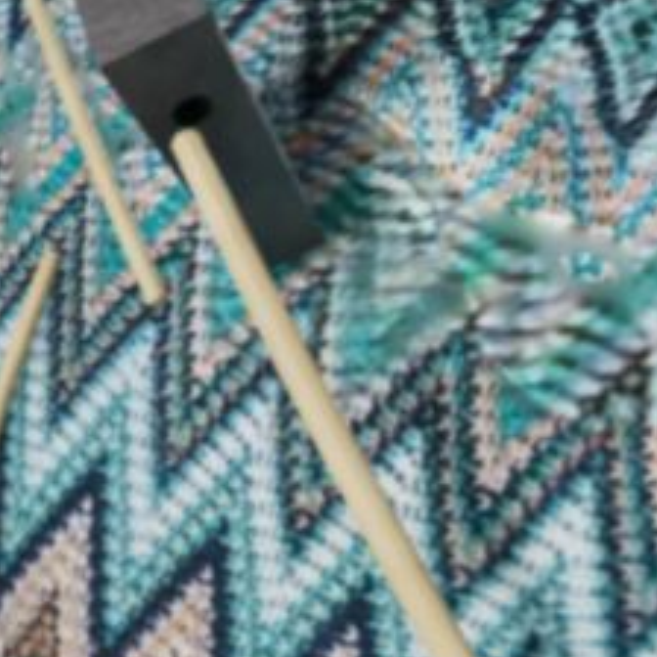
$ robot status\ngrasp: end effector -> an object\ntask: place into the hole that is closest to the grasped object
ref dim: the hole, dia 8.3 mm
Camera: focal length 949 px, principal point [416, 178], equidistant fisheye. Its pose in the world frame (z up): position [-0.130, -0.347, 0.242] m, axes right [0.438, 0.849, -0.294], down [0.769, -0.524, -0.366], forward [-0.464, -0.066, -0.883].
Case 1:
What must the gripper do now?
Swing the object's tail end 2° left and 10° closer to the camera, pivoting on its leading end. Move the object 3 mm right and 2 mm farther from the camera. Then push it straight in.
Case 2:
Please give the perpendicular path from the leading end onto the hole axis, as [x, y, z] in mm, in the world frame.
[0.0, 2.6, -3.1]
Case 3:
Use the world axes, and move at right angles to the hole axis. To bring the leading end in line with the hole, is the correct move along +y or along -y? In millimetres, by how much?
3 mm +y
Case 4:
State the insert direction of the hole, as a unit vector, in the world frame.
[-1.00, 0.00, 0.00]
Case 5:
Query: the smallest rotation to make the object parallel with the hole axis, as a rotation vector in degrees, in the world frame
[0, -10, 1]
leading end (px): [183, 135]
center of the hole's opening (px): [192, 111]
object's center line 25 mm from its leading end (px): [237, 248]
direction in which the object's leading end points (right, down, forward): [-0.47, -0.83, 0.30]
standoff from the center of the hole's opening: 6 mm
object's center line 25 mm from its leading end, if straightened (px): [227, 241]
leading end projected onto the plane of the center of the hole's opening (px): [173, 112]
